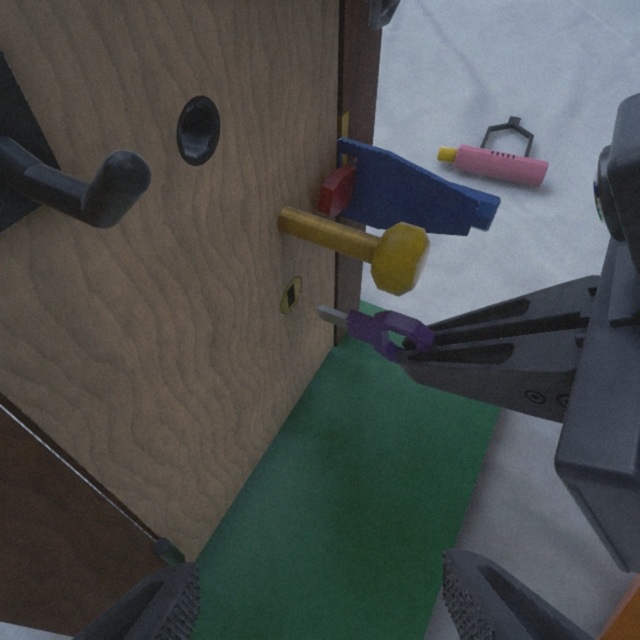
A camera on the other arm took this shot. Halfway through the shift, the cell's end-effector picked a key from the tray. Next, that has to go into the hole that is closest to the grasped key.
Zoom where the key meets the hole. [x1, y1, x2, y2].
[230, 200, 420, 390]
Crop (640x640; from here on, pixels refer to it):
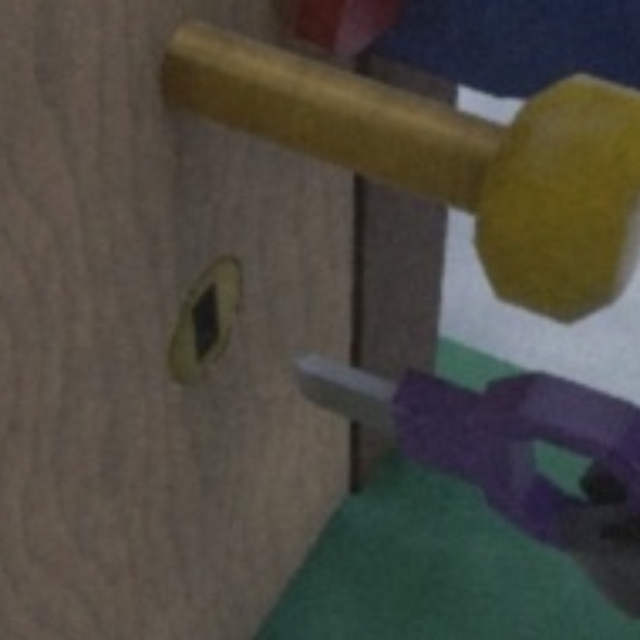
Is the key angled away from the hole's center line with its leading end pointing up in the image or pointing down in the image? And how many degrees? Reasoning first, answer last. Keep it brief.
Leading end at [295, 373]
30 mm back along its center line: [516, 454]
If it were straight, that would be at [515, 465]
The difference has a component of 11.2 px up in the image
At about 8.38 px/mm, that's 11.2 / 8.38 = 1.3 mm
Its back end leans asin(1.3 / 30) = 2° that way, so its leading end points down in the image
Answer: down, 2°
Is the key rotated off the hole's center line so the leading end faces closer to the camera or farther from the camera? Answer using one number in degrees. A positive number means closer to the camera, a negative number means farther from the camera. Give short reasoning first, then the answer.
If it were straight, the key would be seen about 72° from end-on
It's seen about 69° from end-on
Its back end leans 72 - 69 = 3° closer to the camera, so its leading end points farther from the camera
Answer: -3
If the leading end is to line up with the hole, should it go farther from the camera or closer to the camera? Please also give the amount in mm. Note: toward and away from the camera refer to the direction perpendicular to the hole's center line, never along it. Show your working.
Leading end at [295, 373], hole at [205, 323]
Gap along the axis ≈ 17.8 mm
Pushed straight in, it lands at [175, 322]
Its miss has a component of 28.9 px closer to the camera
Scale that way ≈ 2.87 px/mm
Offset = 28.9 / 2.87 = 10.1 mm
Answer: farther, 10.1 mm
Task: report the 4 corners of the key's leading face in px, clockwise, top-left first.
[294, 349], [305, 381], [297, 396], [285, 364]
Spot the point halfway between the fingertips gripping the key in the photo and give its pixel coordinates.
[593, 522]
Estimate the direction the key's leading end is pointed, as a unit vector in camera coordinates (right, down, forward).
[-0.88, -0.33, 0.35]
